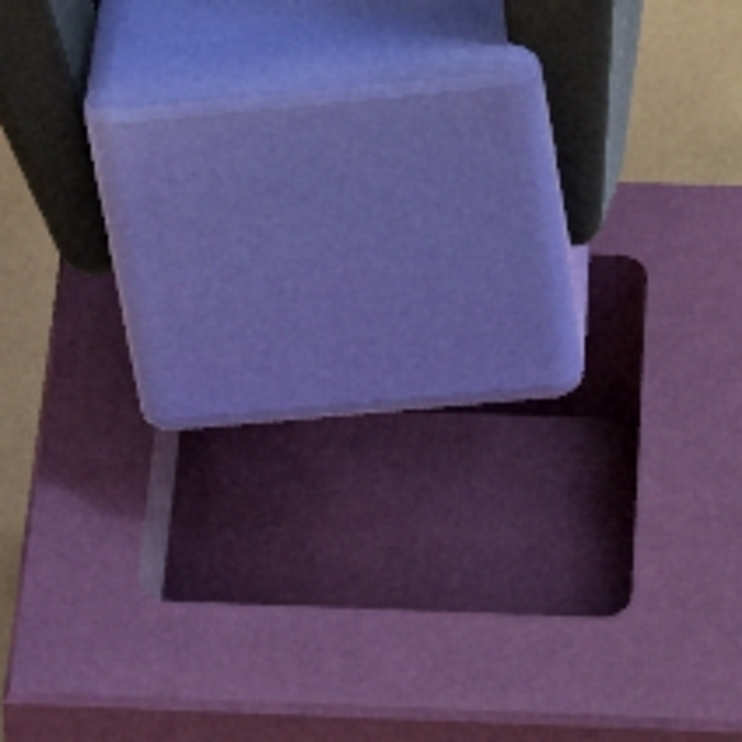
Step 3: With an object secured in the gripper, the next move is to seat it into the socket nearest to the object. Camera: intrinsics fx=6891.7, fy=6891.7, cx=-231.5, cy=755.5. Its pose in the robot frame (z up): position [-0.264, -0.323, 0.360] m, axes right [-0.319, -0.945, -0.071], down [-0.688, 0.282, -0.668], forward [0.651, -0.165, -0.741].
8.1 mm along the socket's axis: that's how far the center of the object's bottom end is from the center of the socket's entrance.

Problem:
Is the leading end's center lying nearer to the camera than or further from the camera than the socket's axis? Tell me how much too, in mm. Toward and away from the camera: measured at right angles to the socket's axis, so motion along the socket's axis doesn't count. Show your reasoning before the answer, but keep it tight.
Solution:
Leading end at (374, 290), socket at (397, 424)
Gap along the axis ≈ 8.1 mm
Pushed straight in, it lands at (375, 378)
Its miss has a component of 46.3 px further from the camera
Scale that way ≈ 10.7 px/mm
Offset = 46.3 / 10.7 = 4.3 mm
So: Further, 4.3 mm
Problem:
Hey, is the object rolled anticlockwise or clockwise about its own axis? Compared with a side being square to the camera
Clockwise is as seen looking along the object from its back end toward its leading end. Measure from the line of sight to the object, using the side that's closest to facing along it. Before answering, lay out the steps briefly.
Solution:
Across its leading end, its midline runs from (161, 309) to (590, 271)
Square to the camera, that would run from (161, 327) to (589, 254)
So it's rolled about 8° clockwise
So: Clockwise
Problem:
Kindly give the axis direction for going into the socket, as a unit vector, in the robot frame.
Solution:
[0.00, 0.00, -1.00]
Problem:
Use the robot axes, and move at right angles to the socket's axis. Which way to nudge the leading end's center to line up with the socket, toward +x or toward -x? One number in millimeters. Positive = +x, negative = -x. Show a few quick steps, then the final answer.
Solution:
Move to the right ≈ 1.4 mm, along [-0.37, -0.93, 0.00]
Move further from the camera ≈ -4.3 mm, along [0.93, -0.37, 0.00]
x: 1.4 × -0.37 + -4.3 × 0.93 = -4.5 mm
So: -4.5
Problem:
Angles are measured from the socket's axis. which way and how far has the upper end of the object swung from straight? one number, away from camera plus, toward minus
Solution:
+10°
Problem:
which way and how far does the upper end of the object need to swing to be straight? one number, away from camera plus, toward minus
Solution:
-10°
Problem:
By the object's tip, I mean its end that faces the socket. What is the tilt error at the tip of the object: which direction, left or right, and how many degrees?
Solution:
Right, 7°
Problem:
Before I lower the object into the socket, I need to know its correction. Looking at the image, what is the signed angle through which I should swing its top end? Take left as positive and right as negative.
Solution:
-7°
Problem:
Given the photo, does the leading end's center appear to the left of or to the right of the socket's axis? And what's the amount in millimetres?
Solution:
Left, 1.4 mm
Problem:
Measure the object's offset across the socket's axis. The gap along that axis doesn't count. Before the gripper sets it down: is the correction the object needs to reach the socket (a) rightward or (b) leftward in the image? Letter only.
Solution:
a
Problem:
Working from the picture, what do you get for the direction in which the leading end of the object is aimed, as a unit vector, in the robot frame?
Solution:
[-0.21, -0.05, -0.98]
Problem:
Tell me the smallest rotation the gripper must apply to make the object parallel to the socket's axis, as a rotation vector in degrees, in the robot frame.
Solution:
[3, -12, 0]
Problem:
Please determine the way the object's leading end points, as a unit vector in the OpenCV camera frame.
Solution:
[0.19, 0.78, 0.59]
